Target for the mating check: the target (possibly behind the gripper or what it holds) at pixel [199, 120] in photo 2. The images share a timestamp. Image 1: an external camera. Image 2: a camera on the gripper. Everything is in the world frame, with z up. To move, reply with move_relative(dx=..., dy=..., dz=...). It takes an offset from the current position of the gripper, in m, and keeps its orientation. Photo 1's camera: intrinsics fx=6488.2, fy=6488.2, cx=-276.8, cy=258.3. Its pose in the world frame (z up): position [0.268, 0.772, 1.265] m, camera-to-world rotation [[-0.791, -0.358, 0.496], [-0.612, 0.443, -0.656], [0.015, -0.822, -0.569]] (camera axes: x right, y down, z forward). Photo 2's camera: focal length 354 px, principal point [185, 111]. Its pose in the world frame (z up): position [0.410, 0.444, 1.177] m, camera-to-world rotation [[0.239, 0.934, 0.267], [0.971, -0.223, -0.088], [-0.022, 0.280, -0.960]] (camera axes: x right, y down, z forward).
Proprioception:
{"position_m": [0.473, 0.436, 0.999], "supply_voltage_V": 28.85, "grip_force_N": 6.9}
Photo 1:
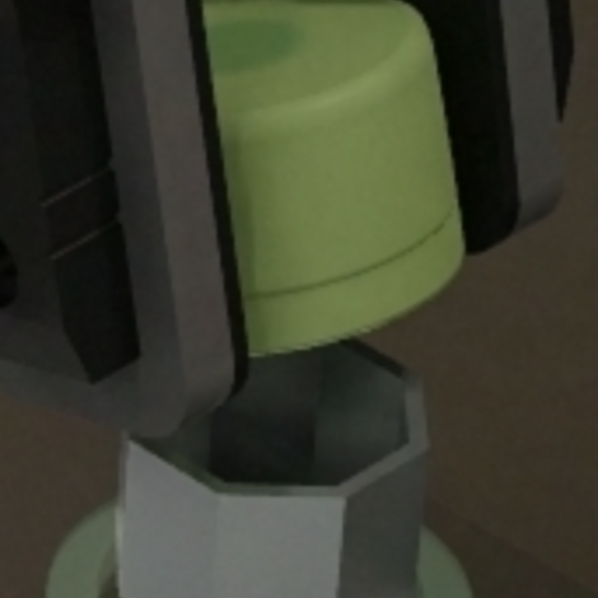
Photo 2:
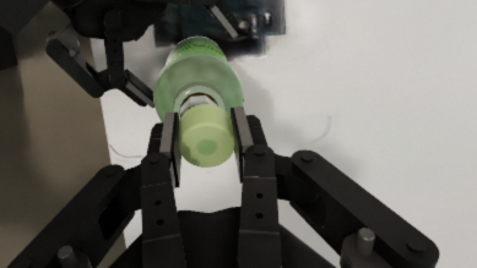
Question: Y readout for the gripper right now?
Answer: 0.436 m
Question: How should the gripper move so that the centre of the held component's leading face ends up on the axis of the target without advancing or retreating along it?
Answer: move_relative(dx=0.000, dy=-0.003, dz=0.000)
